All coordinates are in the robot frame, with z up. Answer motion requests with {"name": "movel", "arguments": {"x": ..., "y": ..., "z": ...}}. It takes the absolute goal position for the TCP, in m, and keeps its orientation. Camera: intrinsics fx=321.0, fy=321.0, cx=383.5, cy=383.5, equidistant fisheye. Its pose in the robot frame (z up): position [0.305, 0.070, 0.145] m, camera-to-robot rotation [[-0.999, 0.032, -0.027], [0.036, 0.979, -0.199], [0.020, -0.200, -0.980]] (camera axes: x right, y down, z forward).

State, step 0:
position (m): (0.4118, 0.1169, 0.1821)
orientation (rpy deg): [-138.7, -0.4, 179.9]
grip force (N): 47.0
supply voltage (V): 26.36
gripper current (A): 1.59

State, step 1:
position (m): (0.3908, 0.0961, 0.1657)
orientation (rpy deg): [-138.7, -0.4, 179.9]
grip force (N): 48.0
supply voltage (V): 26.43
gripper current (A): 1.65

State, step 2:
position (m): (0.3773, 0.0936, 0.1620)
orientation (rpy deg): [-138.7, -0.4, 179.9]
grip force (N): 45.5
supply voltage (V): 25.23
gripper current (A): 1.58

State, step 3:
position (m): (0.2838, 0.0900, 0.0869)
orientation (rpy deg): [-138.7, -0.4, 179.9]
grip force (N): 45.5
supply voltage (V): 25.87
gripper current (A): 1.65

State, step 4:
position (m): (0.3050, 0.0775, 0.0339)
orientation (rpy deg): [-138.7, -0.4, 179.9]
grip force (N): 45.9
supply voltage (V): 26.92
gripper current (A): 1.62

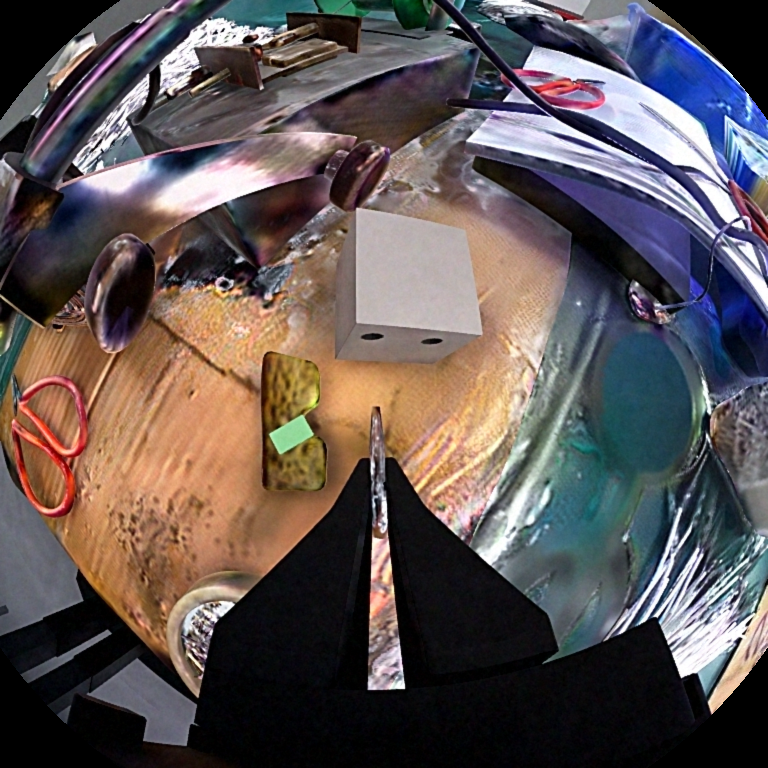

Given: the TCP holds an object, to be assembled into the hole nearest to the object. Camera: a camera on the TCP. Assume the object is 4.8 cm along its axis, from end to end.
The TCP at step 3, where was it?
(0.2838, 0.0900, 0.0869)
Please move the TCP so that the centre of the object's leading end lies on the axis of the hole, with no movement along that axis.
{"name": "movel", "arguments": {"x": 0.3055, "y": 0.0775, "z": 0.0367}}
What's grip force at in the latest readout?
45.9 N
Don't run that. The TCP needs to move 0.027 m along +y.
{"name": "movel", "arguments": {"x": 0.3050, "y": 0.1045, "z": 0.0339}}
